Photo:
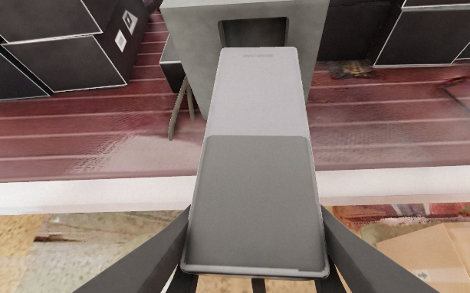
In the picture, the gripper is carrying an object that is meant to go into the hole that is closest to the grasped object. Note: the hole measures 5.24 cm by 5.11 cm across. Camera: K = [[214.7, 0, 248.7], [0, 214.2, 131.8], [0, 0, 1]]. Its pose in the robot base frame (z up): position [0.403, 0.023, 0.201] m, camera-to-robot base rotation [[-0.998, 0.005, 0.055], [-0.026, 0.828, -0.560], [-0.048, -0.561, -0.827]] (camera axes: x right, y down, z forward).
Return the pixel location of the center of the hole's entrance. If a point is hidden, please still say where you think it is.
[254, 49]
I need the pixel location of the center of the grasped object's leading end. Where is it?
[258, 75]
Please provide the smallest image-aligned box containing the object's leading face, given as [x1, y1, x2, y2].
[221, 45, 296, 97]
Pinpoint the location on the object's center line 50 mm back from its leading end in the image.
[257, 127]
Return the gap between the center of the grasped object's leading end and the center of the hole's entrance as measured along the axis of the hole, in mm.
25 mm
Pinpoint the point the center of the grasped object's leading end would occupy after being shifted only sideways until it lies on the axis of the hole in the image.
[254, 70]
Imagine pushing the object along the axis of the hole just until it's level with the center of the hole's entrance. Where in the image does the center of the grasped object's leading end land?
[258, 54]
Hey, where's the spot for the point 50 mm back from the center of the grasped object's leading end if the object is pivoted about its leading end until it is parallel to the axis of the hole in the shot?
[258, 128]
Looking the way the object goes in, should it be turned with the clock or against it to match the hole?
Against it
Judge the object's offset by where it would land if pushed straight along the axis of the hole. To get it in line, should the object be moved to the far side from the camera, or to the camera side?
To the camera side, 4 mm.
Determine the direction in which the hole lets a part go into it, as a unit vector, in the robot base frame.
[0.00, -1.00, 0.00]
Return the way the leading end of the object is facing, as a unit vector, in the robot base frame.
[-0.01, -1.00, -0.02]
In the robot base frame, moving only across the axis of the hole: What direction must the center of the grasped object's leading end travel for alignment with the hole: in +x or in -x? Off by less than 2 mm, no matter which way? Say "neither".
+x
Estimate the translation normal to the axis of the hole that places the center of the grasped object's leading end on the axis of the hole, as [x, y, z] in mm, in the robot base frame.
[3.5, 0.0, 4.4]
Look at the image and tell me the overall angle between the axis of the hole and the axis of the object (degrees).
1°
